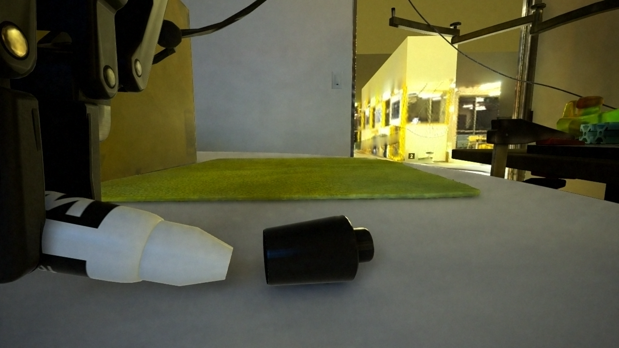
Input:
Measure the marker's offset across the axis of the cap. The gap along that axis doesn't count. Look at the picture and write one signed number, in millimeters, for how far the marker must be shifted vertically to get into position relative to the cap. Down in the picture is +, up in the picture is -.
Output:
-1 mm
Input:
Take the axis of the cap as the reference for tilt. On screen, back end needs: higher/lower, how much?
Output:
Lower, 17°
